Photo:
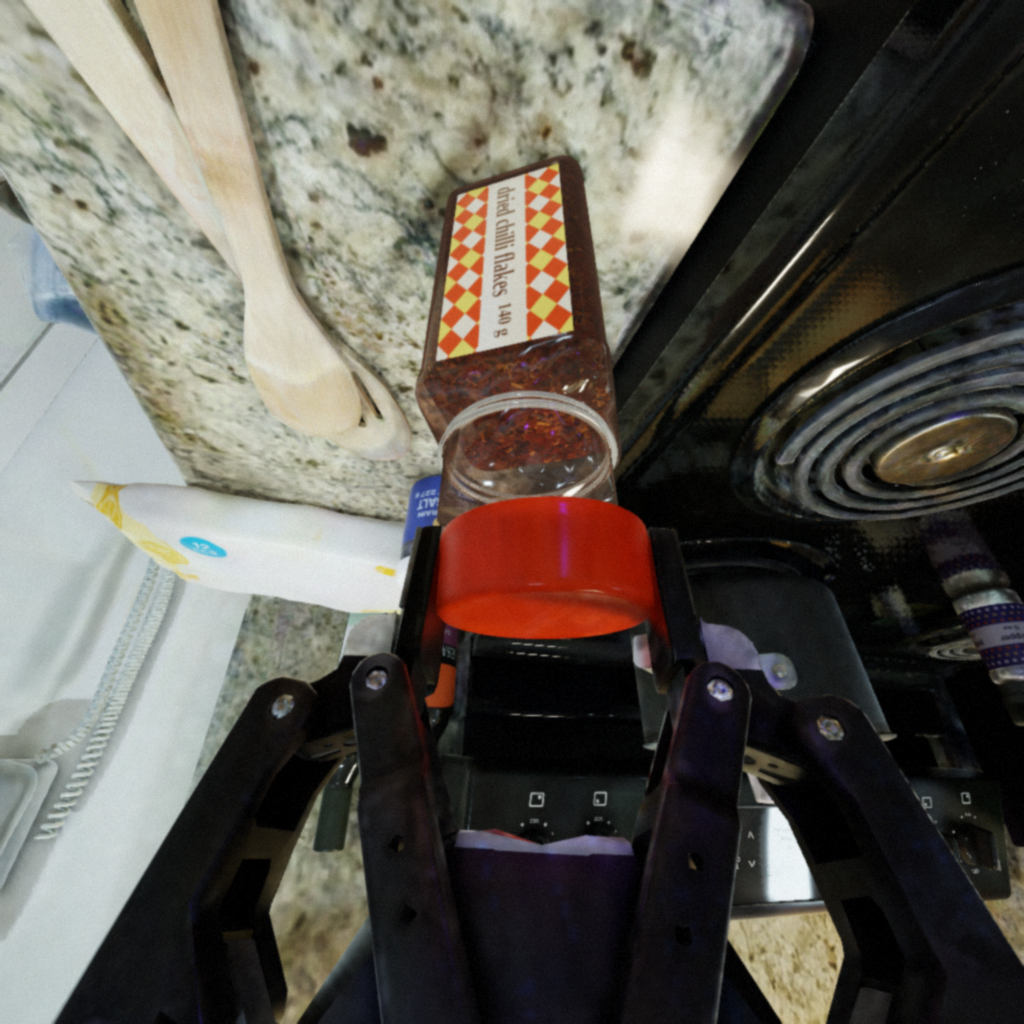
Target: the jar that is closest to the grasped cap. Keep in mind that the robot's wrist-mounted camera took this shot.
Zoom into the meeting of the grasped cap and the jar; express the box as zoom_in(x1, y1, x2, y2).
zoom_in(420, 410, 750, 740)
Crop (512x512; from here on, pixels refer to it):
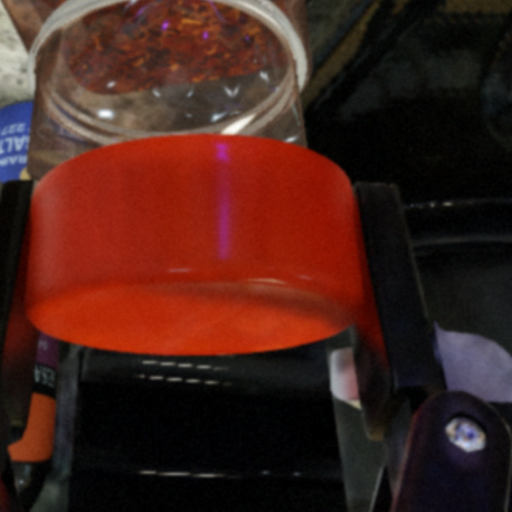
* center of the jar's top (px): (166,176)
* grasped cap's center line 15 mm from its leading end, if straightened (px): (191,282)
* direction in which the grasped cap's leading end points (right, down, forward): [0.01, -0.90, 0.44]

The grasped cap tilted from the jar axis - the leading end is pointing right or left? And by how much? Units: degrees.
0°

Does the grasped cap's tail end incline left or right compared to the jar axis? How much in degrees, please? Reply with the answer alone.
0°

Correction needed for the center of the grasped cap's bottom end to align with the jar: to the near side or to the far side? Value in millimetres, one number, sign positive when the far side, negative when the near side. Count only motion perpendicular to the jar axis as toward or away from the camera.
-2.4

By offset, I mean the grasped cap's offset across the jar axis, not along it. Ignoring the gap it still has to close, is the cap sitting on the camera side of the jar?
No

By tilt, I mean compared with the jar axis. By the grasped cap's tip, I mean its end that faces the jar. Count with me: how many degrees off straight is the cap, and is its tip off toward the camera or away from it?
4 degrees, toward the camera.

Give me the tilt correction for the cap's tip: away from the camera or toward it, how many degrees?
Away from the camera, 4°
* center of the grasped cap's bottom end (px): (189,203)
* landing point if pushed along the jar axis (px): (188,182)
